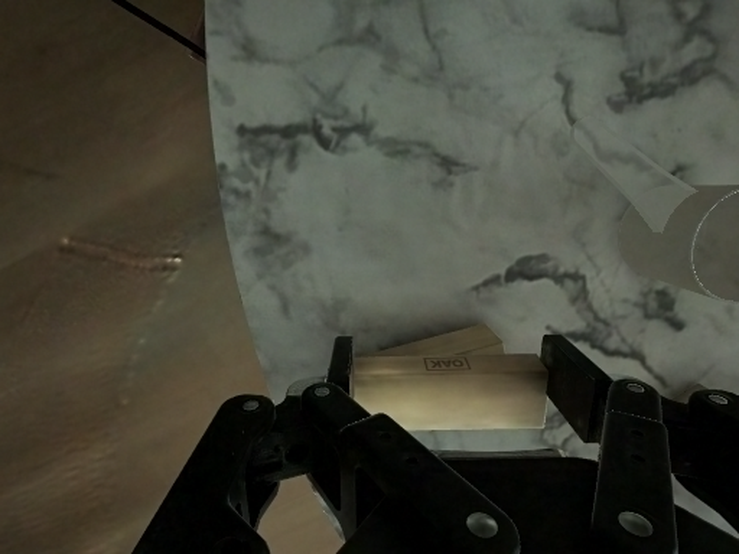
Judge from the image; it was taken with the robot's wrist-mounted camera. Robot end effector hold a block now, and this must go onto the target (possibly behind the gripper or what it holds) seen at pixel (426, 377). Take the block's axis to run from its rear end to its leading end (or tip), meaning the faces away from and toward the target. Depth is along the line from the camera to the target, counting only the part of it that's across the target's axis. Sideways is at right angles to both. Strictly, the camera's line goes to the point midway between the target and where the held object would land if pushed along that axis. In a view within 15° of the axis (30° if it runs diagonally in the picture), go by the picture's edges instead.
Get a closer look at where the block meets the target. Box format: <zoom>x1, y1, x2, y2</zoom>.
<zoom>300, 210, 610, 520</zoom>
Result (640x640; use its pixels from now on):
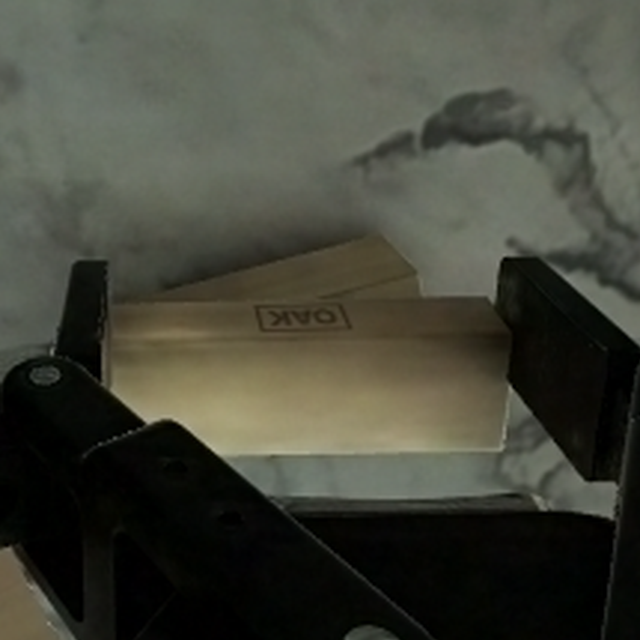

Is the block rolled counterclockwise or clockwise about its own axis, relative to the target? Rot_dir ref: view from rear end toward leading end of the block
clockwise

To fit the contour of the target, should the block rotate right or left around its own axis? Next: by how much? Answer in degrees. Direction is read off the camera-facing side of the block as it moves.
left, 13°
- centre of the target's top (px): (260, 346)

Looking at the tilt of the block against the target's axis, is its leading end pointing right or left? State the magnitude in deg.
right, 5°

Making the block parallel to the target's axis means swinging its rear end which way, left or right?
right
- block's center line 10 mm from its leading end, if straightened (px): (304, 380)
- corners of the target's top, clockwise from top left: (85, 359), (420, 271), (432, 333), (103, 420)
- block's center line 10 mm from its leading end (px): (302, 384)
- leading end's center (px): (293, 355)

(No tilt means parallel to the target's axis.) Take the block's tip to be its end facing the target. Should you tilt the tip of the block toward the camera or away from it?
away

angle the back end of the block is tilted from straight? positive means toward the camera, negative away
-3°
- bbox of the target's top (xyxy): [85, 271, 432, 420]

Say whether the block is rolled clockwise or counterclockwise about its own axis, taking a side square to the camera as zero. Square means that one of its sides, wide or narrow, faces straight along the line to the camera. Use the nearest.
clockwise

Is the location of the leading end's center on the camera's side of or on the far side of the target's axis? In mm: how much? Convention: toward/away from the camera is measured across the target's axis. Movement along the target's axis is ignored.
camera's side, 4 mm

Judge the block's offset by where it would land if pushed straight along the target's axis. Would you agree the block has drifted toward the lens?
Yes
